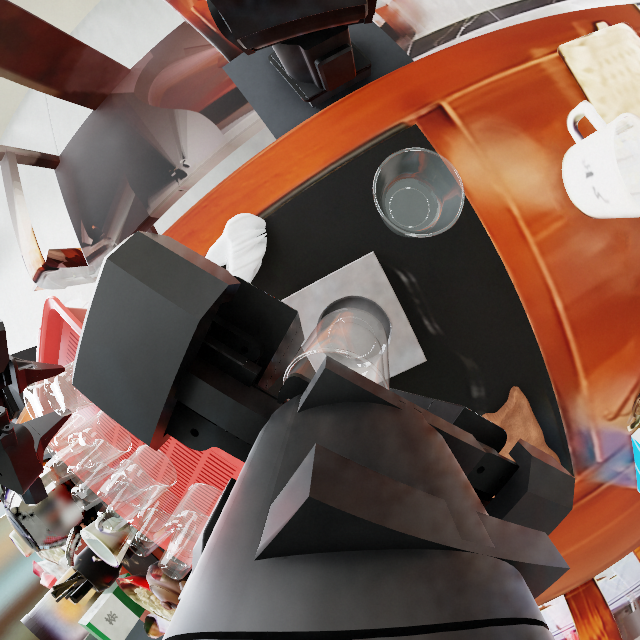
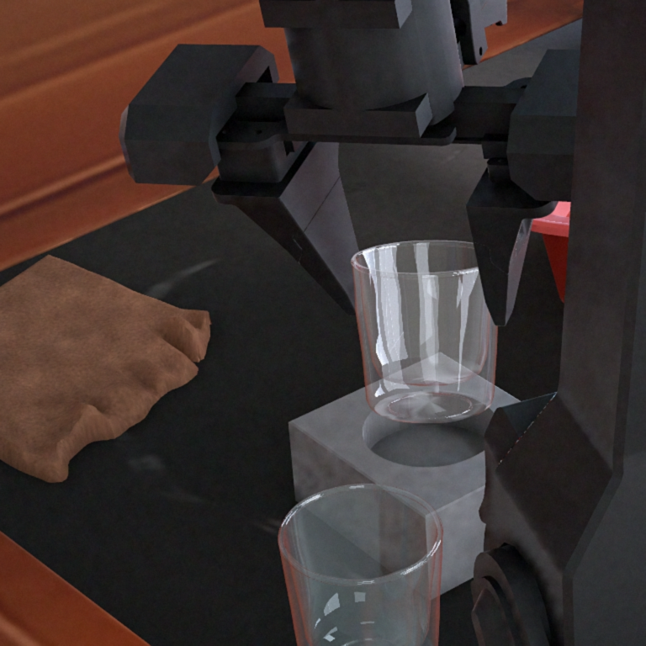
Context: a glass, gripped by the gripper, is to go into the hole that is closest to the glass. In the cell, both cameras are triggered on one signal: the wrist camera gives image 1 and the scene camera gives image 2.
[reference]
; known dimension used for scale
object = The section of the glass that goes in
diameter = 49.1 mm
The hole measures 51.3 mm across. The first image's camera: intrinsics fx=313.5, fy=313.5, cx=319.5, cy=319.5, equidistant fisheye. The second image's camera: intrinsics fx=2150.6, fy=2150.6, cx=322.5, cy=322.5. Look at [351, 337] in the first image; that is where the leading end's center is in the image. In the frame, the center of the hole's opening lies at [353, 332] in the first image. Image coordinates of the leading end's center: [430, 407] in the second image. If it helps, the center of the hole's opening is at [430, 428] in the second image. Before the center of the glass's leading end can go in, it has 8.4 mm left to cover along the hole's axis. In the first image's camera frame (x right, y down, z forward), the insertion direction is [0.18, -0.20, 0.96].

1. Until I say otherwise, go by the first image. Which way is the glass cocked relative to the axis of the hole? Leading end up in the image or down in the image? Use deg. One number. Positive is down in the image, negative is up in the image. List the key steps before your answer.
Leading end at [351, 337]
20 mm back along its center line: [346, 354]
If it were straight, that would be at [349, 346]
The difference has a component of 8.8 px down in the image
At about 1.6 px/mm, that's 8.8 / 1.6 = 5.5 mm
Its tail end leans asin(5.5 / 20) = 16° that way, so its leading end points up in the image
Answer: -16
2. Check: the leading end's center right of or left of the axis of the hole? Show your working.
Leading end at [351, 337], hole at [353, 332]
Gap along the axis ≈ 8.4 mm
Pushed straight in, it lands at [352, 334]
Its miss has a component of 0.9 px left
Scale that way ≈ 1.46 px/mm
Offset = 0.9 / 1.46 = 0.6 mm
Answer: Left
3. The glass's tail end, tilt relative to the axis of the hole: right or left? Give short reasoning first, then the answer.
Leading end at [351, 337]
20 mm back along its center line: [346, 354]
If it were straight, that would be at [349, 346]
The difference has a component of 2.1 px left
At about 1.67 px/mm, that's 2.1 / 1.67 = 1.3 mm
Its tail end leans asin(1.3 / 20) = 4° that way, so its leading end points right
Answer: Left
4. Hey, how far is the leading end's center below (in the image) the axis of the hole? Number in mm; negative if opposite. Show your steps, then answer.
Leading end at [351, 337], hole at [353, 332]
Gap along the axis ≈ 8.4 mm
Pushed straight in, it lands at [352, 334]
Its miss has a component of 1.7 px down in the image
Scale that way ≈ 1.43 px/mm
Offset = 1.7 / 1.43 = 1.2 mm
Answer: +1.2
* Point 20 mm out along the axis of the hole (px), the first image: [351, 340]
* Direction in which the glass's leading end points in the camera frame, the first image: [0.23, -0.46, 0.86]
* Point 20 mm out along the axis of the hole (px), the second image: [427, 383]
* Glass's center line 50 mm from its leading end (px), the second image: [426, 278]
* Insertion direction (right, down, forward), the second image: [0.07, 0.86, 0.51]
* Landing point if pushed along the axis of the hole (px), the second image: [431, 426]
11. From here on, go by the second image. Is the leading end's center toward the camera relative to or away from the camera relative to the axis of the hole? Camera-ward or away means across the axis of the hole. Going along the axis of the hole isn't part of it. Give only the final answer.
Away
